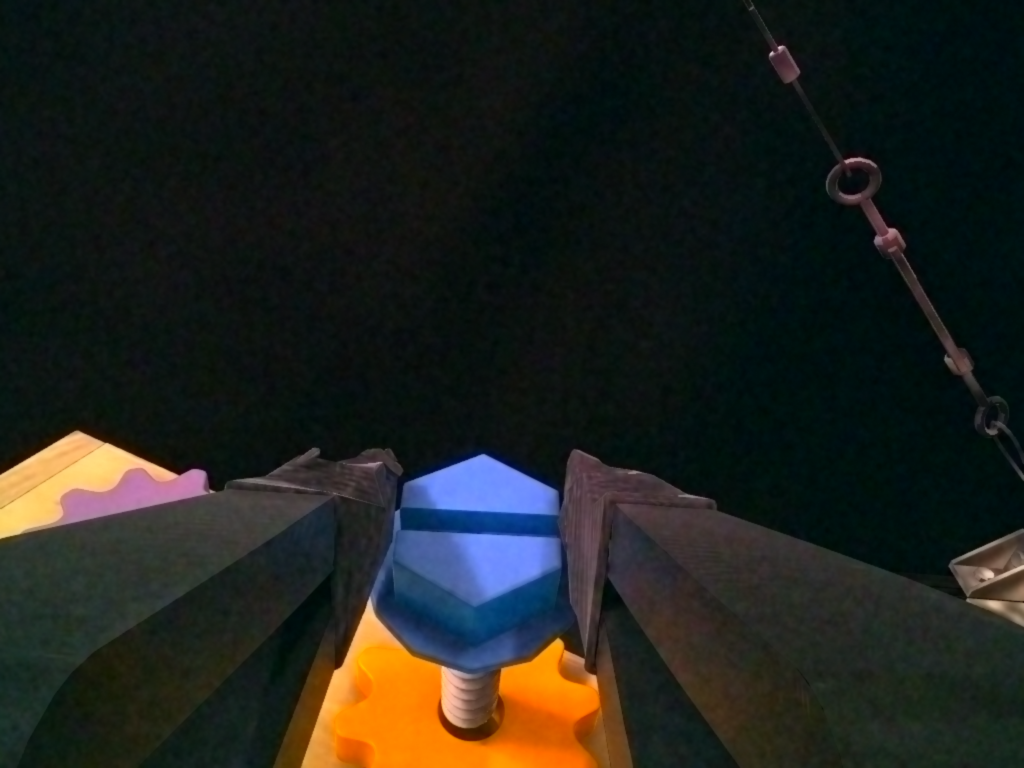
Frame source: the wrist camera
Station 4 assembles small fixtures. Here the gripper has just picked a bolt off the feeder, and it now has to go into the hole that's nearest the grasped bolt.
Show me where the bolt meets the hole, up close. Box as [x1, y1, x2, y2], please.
[320, 438, 650, 768]
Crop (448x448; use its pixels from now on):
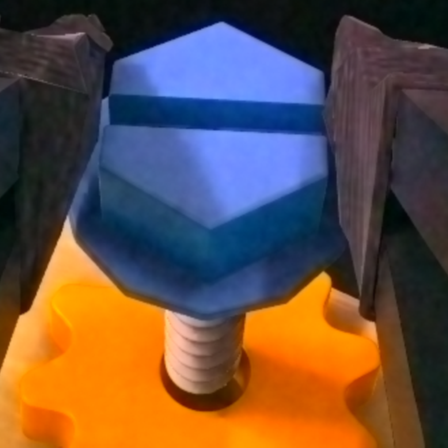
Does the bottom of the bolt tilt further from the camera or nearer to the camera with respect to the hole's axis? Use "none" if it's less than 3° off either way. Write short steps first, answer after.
Bottom at [203, 355]
50 mm back along its center line: [214, 160]
If it were straight, that would be at [231, 106]
The difference has a component of 51.1 px nearer to the camera
At about 6.1 px/mm, that's 51.1 / 6.1 = 8.4 mm
Its upper end leans asin(8.4 / 50) = 10° that way, so its bottom points further from the camera
Answer: Further
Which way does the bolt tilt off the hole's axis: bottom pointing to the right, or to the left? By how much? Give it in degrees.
Right, 1°
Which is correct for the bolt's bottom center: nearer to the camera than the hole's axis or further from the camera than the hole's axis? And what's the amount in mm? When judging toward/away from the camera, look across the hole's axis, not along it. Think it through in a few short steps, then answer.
Bottom at [203, 355], hole at [205, 368]
Gap along the axis ≈ 3.7 mm
Pushed straight in, it lands at [202, 370]
Its miss has a component of 2.3 px nearer to the camera
Scale that way ≈ 6.08 px/mm
Offset = 2.3 / 6.08 = 0.4 mm
Answer: Nearer, 0.4 mm
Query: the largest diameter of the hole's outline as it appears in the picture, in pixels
90 px
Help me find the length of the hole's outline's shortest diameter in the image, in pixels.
81 px
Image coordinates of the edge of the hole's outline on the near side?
[201, 410]
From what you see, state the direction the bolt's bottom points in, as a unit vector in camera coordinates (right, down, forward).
[-0.06, 0.73, 0.68]
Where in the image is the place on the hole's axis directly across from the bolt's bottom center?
[207, 353]
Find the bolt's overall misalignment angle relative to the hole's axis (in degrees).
10°
